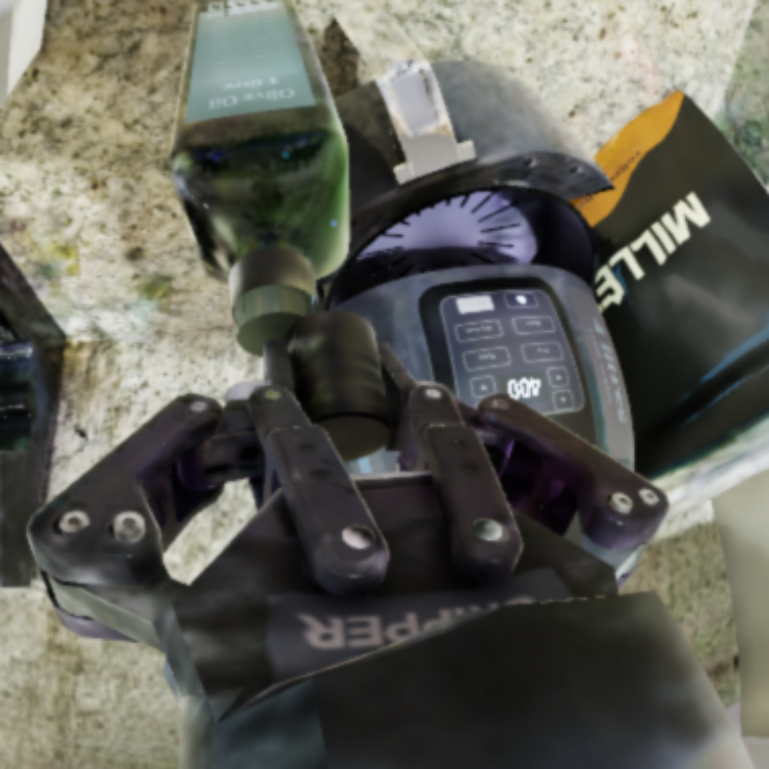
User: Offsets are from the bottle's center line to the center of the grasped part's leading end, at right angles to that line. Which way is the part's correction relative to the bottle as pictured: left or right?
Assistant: Left

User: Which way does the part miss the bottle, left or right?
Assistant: right

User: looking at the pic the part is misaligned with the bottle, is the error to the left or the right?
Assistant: to the right

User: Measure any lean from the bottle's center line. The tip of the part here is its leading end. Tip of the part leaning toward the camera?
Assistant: No

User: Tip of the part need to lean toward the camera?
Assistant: Yes

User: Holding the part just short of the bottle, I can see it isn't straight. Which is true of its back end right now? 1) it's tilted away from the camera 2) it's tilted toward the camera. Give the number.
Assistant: 2
